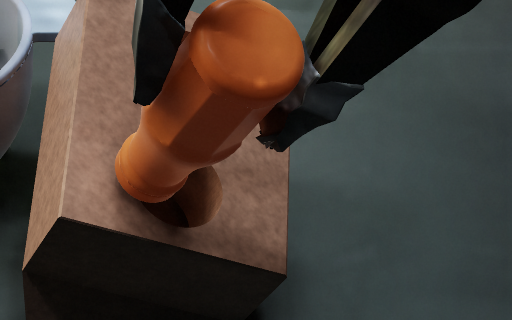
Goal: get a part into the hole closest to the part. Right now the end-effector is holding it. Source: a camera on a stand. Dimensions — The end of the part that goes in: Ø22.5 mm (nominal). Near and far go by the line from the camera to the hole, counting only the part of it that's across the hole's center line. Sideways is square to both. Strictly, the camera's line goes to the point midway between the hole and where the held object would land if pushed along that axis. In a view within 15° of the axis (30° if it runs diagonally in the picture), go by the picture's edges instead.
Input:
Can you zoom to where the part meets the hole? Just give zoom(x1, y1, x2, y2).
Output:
zoom(0, 10, 290, 300)
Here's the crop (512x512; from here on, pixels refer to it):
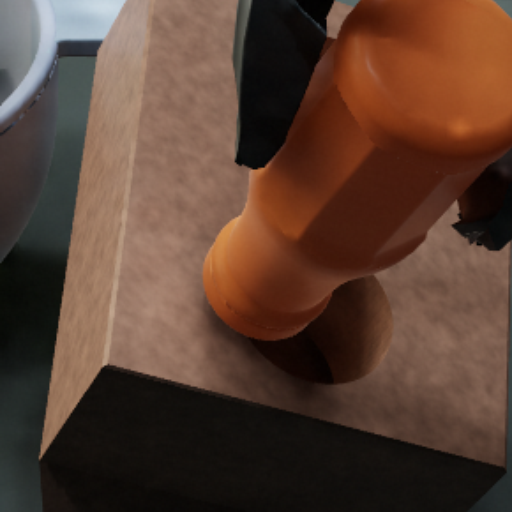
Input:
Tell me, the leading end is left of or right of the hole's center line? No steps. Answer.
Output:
Left
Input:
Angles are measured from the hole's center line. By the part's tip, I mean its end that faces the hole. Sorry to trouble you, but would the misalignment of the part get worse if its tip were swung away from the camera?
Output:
Yes
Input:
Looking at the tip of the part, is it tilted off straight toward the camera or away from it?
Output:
Away
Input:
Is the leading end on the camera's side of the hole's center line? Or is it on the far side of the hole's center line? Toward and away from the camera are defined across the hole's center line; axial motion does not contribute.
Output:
Camera's side
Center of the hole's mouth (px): (314, 308)
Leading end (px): (259, 285)
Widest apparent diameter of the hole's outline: 172 px
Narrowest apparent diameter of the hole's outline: 135 px
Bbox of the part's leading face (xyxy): [201, 230, 316, 342]
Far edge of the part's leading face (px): (291, 245)
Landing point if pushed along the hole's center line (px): (252, 296)
